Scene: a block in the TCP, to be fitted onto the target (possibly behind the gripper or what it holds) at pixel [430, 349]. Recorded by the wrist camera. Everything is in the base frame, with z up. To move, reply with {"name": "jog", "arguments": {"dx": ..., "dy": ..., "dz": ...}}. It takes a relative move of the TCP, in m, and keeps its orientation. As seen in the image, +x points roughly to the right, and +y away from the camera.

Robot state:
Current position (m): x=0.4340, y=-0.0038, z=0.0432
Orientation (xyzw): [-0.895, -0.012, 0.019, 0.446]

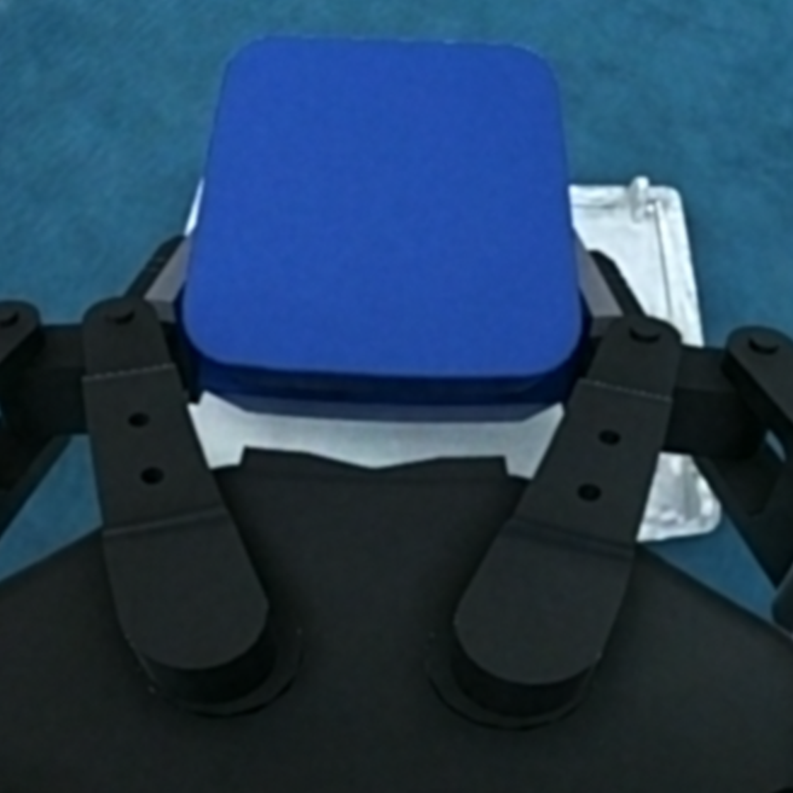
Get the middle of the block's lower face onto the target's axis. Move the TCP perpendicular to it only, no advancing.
{"name": "jog", "arguments": {"dx": 0.0108, "dy": -0.0096, "dz": 0.0000}}
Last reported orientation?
[-0.895, -0.012, 0.019, 0.446]
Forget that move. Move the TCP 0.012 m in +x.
{"name": "jog", "arguments": {"dx": 0.0120, "dy": 0.0000, "dz": 0.0000}}
